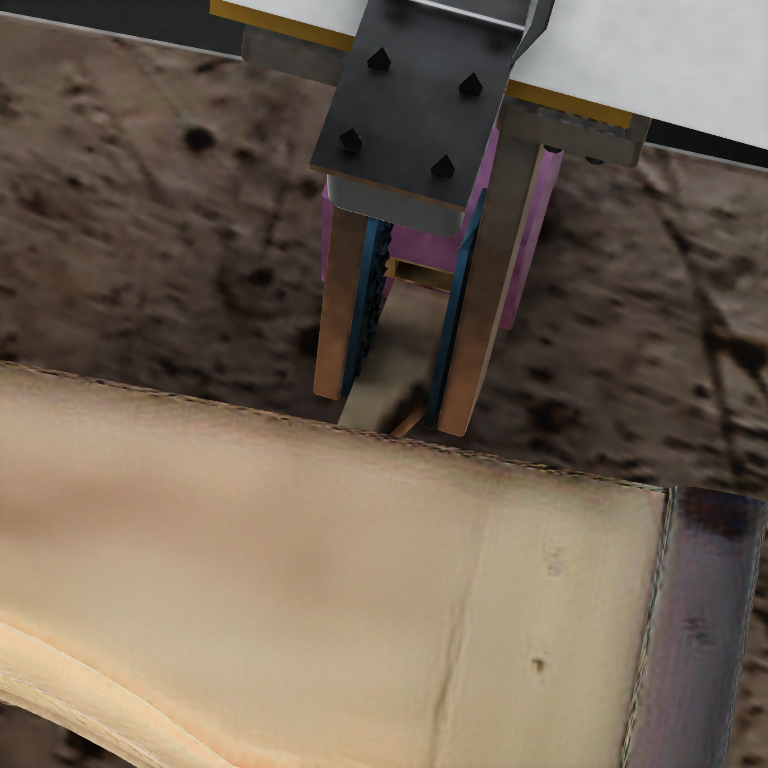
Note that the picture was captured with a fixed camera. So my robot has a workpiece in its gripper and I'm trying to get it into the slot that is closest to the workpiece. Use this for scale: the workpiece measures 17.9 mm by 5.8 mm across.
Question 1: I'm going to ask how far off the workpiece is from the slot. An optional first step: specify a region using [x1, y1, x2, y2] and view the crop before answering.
[300, 220, 600, 520]
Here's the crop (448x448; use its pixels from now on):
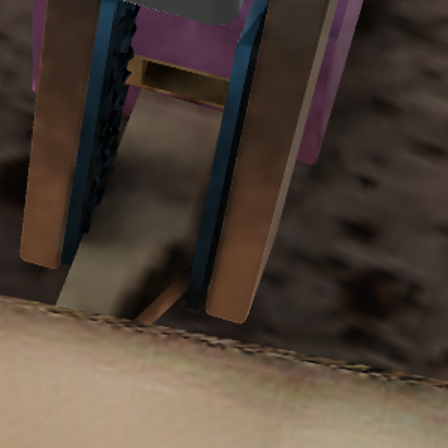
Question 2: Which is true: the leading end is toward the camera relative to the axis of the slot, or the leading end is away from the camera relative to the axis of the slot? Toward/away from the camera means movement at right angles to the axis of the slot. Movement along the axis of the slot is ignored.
Away
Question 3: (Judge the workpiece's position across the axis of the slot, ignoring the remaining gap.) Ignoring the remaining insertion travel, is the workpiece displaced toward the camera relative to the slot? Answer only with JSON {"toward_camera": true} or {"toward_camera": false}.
{"toward_camera": false}
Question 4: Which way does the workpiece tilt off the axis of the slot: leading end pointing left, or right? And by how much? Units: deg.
Right, 3°
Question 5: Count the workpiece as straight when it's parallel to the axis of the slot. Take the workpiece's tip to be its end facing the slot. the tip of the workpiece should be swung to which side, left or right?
left
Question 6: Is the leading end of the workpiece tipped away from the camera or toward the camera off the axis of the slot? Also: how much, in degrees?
Away, 17°
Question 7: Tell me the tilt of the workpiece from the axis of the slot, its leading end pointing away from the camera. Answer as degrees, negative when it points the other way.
17
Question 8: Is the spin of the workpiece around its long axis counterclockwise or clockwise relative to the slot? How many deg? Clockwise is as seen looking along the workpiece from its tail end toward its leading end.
Clockwise, 2°
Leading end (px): [195, 118]
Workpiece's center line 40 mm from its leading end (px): [124, 299]
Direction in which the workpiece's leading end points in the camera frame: [0.27, -0.68, 0.68]
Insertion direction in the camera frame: [0.27, -0.85, 0.44]
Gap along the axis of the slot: 5 mm
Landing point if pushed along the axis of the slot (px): [203, 90]
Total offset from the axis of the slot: 1 mm
